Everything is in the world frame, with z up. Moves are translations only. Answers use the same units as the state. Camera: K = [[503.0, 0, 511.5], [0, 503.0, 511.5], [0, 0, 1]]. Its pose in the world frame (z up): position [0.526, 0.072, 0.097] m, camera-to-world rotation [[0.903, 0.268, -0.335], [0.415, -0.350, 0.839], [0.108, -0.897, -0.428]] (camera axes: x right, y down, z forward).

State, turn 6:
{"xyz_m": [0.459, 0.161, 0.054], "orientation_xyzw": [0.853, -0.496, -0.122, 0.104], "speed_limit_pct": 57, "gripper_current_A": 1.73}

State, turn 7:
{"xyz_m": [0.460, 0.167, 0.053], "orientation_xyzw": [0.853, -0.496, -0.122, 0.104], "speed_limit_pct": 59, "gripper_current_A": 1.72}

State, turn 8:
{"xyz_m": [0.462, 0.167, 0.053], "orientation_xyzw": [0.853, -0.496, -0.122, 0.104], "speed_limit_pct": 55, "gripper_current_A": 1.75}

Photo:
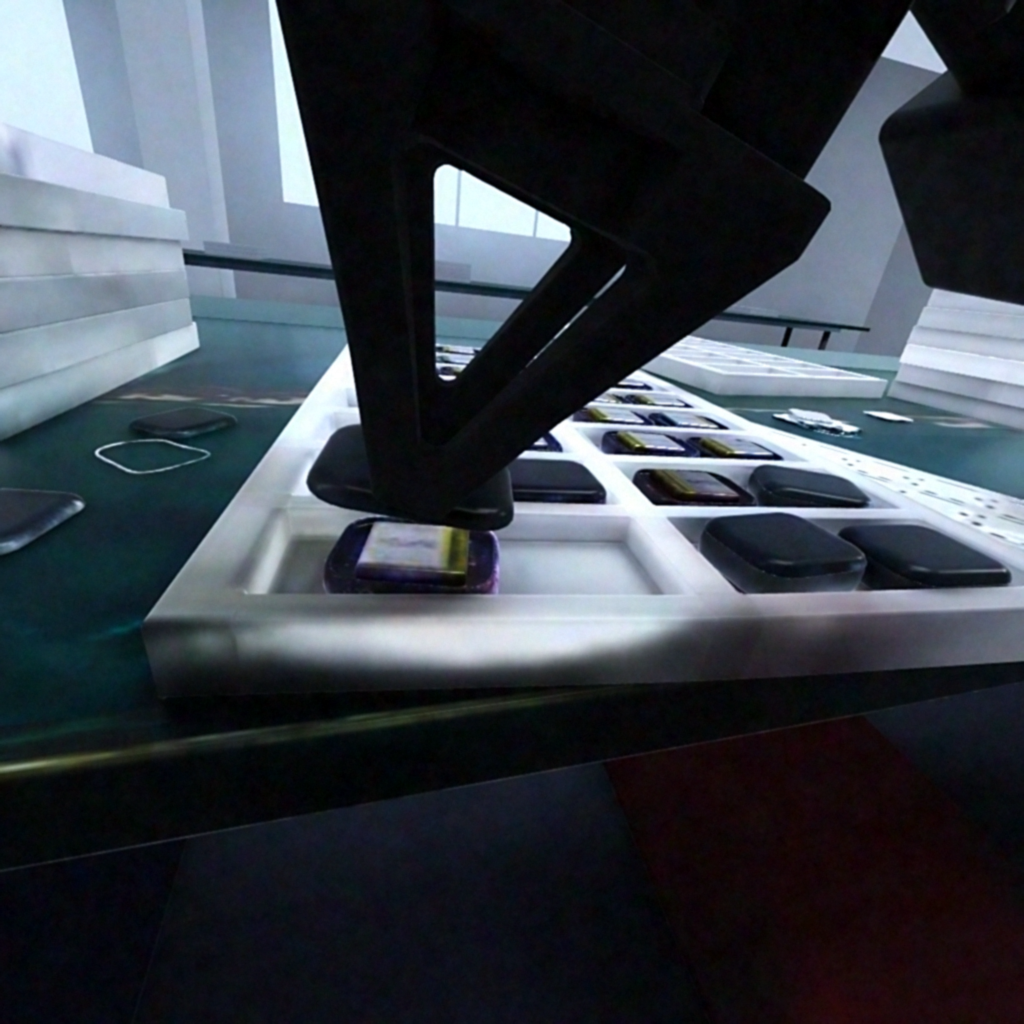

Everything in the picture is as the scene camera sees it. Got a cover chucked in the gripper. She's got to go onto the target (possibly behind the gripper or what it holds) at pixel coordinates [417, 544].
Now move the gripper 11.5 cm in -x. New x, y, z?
[0.347, 0.167, 0.053]

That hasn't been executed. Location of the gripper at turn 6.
[0.459, 0.161, 0.054]
